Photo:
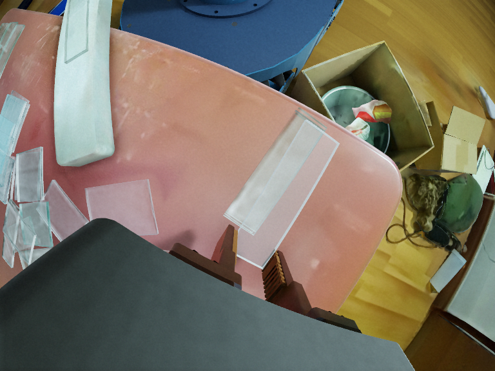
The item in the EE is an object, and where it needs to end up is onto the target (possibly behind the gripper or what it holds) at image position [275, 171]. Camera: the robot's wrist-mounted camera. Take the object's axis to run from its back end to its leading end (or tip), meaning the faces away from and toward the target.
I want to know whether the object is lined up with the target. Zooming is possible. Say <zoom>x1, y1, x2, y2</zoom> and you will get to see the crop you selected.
<zoom>150, 50, 400, 300</zoom>
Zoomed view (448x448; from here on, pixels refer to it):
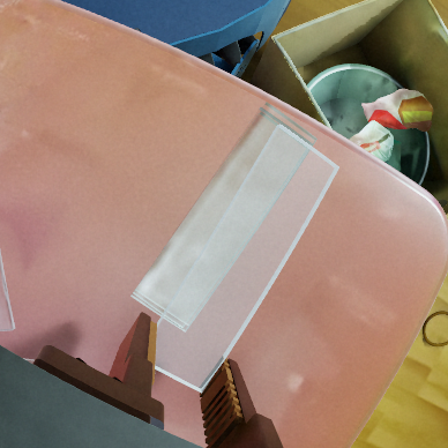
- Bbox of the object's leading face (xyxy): [136, 125, 334, 388]
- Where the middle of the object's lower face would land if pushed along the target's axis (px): (234, 256)
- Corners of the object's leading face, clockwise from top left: (276, 125), (334, 168), (200, 388), (136, 355)
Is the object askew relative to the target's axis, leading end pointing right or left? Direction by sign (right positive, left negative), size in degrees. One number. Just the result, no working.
-6
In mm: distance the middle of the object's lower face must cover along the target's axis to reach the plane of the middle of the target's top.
Unclear when looking along the axis: probably 9 to 26 mm. A look from the side would settle it.
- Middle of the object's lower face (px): (240, 260)
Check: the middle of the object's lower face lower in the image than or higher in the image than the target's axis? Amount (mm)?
Lower, 15 mm
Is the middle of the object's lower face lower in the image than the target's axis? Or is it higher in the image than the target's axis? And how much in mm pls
Lower, 15 mm
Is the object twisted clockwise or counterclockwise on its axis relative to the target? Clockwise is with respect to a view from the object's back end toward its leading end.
Counterclockwise
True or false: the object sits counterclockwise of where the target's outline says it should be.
True.
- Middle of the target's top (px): (224, 218)
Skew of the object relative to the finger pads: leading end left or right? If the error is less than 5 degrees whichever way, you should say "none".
none
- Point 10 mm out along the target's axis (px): (228, 217)
